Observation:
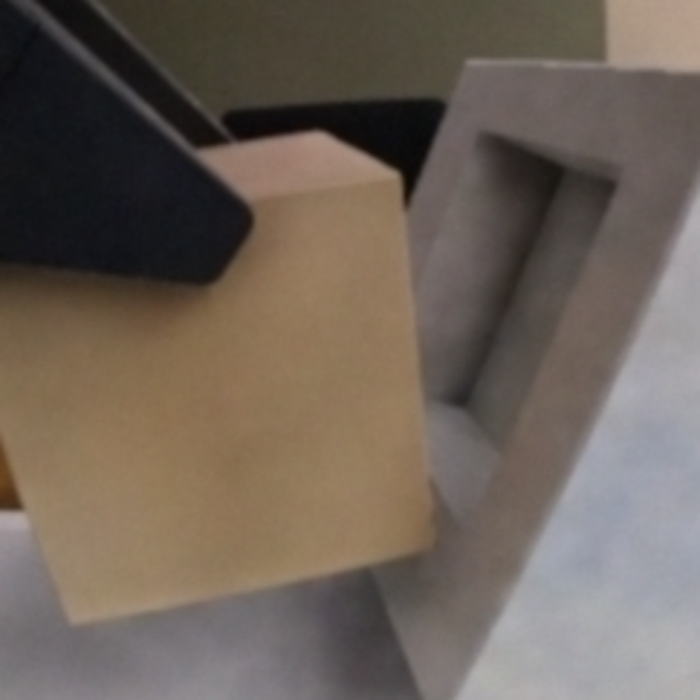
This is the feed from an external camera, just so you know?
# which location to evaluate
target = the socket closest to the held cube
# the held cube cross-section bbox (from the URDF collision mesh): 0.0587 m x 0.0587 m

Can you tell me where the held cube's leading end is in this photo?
(371, 315)

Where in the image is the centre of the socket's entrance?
(475, 300)

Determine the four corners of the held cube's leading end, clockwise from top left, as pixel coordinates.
(321, 130), (401, 172), (437, 549), (355, 399)

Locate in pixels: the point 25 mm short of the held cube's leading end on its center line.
(228, 342)

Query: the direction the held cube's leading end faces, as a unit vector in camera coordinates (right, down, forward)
[0.95, -0.19, 0.24]

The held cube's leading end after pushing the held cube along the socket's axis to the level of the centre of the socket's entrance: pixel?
(457, 342)

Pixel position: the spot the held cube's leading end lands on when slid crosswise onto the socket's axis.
(389, 271)

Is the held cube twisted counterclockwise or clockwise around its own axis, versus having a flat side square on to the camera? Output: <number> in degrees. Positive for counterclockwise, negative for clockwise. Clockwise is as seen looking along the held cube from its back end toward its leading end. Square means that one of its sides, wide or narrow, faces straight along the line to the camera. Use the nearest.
-20

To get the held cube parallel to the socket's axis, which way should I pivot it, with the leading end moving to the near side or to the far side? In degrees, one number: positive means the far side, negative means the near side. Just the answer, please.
5

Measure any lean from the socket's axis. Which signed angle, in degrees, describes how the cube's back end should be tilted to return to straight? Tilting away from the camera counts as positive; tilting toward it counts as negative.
-5°

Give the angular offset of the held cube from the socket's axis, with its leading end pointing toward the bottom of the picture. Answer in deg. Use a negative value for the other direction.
-27

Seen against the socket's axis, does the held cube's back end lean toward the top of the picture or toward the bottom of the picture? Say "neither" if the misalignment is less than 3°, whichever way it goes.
Down

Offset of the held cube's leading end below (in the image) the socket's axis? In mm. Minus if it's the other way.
8.2

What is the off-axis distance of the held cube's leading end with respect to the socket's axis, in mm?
8.4

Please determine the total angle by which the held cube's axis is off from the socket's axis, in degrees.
28
